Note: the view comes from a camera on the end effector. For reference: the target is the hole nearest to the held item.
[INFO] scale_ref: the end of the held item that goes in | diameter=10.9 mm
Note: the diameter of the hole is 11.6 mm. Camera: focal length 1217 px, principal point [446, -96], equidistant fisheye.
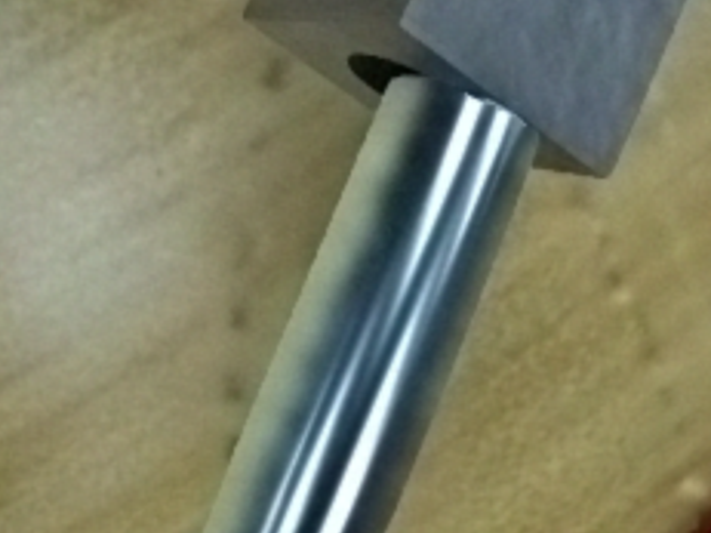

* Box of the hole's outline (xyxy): [347, 54, 492, 133]
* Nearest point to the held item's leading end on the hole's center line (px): [413, 105]

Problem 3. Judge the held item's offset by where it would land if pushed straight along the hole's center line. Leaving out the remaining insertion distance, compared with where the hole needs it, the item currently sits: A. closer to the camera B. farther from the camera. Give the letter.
A
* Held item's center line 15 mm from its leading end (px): [381, 316]
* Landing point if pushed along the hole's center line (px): [471, 96]
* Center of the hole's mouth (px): [418, 94]
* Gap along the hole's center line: 0.9 mm
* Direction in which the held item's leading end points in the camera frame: [0.37, -0.85, 0.38]
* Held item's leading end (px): [466, 107]
